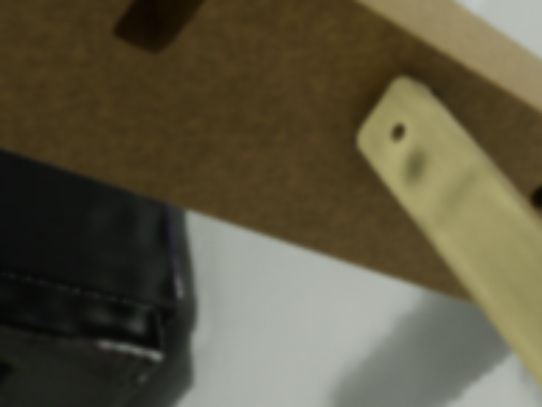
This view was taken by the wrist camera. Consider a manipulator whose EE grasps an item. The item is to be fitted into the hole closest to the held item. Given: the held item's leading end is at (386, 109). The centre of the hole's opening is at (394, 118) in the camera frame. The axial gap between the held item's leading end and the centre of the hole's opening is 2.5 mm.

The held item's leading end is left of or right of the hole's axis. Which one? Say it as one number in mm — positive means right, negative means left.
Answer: -1.0

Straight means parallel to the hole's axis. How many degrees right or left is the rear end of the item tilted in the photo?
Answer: 12° right.

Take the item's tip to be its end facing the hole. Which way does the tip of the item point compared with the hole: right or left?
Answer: Left

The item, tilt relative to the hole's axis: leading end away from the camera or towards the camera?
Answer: Away

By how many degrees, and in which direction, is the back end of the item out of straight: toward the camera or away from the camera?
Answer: 3°, toward the camera

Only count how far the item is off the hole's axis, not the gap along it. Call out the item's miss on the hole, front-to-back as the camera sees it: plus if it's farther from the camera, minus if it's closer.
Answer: -5.9 mm

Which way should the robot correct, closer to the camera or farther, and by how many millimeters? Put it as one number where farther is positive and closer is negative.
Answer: +5.9 mm

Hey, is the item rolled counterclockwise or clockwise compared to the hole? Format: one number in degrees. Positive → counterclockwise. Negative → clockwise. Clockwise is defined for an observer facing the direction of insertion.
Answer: 0

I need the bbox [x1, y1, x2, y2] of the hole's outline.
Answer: [352, 79, 435, 155]

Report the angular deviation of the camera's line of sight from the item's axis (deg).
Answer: 39 degrees

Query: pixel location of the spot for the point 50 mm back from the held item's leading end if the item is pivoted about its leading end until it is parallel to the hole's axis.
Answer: (437, 249)
